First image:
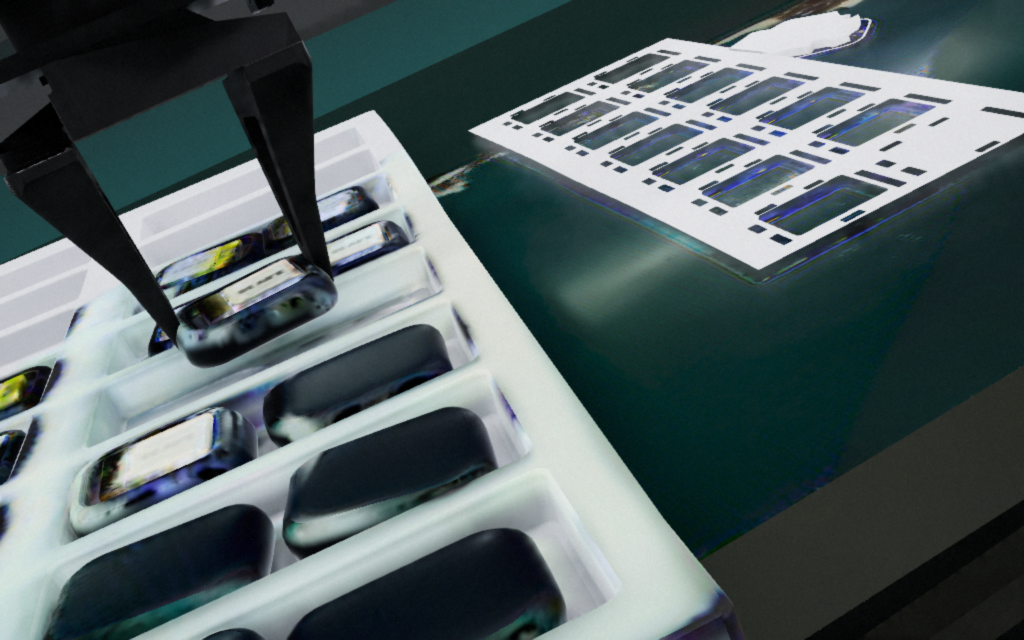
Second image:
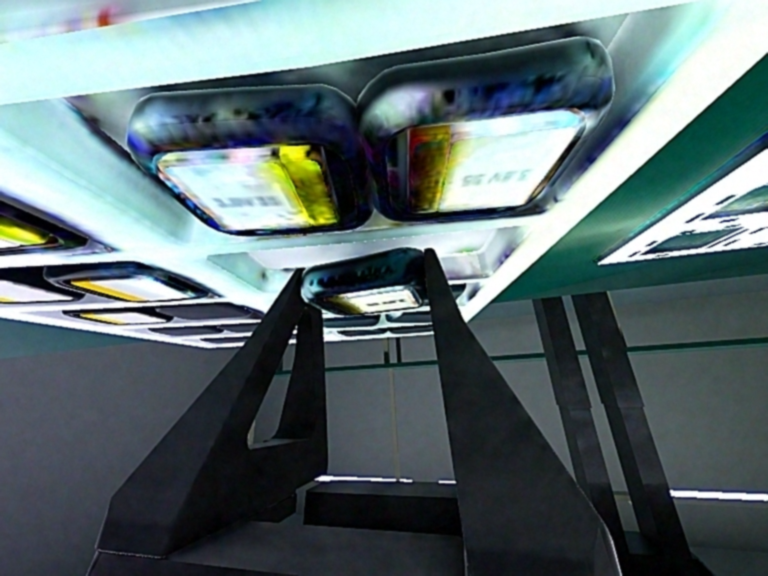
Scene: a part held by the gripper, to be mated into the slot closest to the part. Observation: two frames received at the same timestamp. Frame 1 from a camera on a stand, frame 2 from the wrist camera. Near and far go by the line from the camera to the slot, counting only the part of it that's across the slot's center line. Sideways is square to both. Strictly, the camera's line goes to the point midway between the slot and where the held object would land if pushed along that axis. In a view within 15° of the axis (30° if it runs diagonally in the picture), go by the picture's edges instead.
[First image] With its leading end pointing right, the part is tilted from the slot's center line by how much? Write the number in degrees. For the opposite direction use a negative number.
0
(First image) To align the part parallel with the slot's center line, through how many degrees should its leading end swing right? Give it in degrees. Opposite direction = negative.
0
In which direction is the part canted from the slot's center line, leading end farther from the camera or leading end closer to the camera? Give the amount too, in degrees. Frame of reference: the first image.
1 deg closer
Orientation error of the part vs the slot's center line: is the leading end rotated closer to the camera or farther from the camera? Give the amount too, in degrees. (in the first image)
1 deg closer
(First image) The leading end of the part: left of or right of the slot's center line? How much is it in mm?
1.3 mm right
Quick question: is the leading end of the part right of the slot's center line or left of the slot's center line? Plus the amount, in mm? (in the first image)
1.3 mm right
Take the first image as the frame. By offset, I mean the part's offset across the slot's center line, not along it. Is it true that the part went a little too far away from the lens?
Yes
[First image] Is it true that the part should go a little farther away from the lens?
No
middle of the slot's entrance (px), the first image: (263, 341)
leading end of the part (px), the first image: (261, 327)
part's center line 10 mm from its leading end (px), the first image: (248, 300)
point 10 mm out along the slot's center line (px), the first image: (250, 314)
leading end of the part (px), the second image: (369, 272)
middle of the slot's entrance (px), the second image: (368, 268)
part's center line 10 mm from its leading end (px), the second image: (370, 295)
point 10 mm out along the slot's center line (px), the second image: (369, 290)
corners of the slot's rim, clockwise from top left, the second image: (196, 256), (534, 225), (491, 277), (266, 295)
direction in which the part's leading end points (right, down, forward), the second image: [-0.05, -0.94, 0.32]
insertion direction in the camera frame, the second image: [-0.05, -0.95, 0.31]
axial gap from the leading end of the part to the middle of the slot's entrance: 3.3 mm
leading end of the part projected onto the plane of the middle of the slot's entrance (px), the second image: (369, 265)
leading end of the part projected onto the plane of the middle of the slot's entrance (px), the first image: (265, 336)
